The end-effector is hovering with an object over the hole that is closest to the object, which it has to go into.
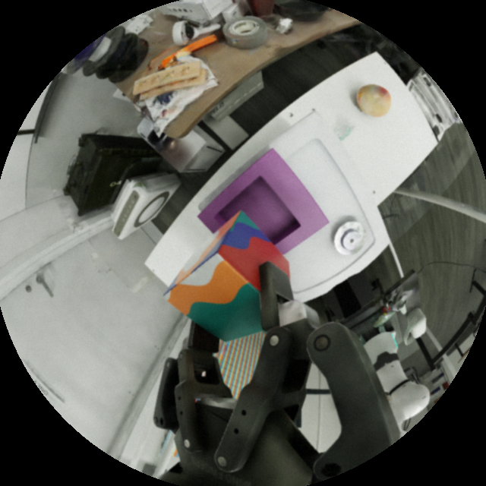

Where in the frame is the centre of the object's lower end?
[240, 256]

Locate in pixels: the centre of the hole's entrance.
[256, 220]

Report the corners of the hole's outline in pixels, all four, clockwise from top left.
[213, 216], [260, 174], [301, 225], [253, 260]

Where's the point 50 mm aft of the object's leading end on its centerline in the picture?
[224, 302]

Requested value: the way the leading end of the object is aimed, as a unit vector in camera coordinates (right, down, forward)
[0.17, -0.49, 0.86]

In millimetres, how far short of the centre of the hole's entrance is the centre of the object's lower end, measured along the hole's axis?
Unclear at this size: probably 30 to 48 mm. A closer look would help.

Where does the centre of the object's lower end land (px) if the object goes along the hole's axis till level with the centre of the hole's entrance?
[246, 237]

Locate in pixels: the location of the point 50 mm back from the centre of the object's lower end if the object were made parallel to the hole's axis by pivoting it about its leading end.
[226, 297]

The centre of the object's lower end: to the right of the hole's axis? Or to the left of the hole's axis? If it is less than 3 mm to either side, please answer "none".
left

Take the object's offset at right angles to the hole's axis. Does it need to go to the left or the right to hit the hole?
right

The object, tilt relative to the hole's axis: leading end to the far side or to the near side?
near side

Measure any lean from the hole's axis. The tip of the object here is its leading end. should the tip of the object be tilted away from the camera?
yes

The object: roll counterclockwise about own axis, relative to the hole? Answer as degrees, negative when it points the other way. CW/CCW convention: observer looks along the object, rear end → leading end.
1

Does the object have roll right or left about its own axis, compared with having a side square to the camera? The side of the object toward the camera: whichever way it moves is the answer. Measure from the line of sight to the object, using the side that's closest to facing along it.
right

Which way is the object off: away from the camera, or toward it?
away

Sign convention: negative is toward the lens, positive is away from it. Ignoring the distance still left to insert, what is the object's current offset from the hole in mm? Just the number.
21
